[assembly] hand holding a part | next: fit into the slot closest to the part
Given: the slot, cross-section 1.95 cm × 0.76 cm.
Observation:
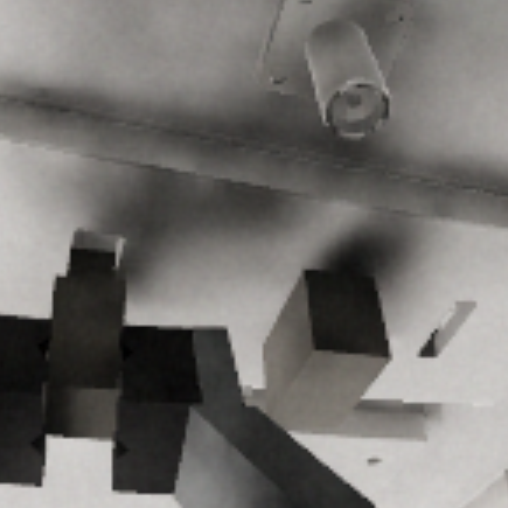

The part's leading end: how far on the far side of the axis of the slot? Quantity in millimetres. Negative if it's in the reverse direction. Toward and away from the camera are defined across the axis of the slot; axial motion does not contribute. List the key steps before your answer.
Leading end at [89, 298], slot at [90, 275]
Gap along the axis ≈ 3.4 mm
Pushed straight in, it lands at [92, 282]
Its miss has a component of 6.7 px to the far side
Scale that way ≈ 4.06 px/mm
Offset = 6.7 / 4.06 = 1.7 mm
So: 1.7

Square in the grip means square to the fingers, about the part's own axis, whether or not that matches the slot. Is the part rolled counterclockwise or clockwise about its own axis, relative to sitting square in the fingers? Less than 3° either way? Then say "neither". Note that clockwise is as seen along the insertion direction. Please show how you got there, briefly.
Across its leading end, its midline runs from [68, 296] to [111, 300]
Square in the fingers, that would run from [68, 296] to [111, 299]
So it's rolled about 0°
So: neither

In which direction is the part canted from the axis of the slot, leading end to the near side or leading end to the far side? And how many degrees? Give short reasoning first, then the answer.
If it were straight, the part would be seen about 51° from end-on
It's seen about 36° from end-on
Its tail end leans 51 - 36 = 15° to the near side, so its leading end points to the far side
So: 15° to the far side

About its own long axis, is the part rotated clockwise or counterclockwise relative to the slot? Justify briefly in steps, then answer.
Across its leading end, its midline runs from [68, 296] to [111, 300]
Matched to the slot, that would run from [68, 294] to [111, 301]
So it's rolled about 6° counterclockwise
So: Counterclockwise
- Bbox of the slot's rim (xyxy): [60, 228, 124, 316]
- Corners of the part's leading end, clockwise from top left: [70, 247], [115, 251], [107, 344], [66, 341]
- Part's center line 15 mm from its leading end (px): [84, 360]
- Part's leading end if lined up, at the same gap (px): [87, 291]
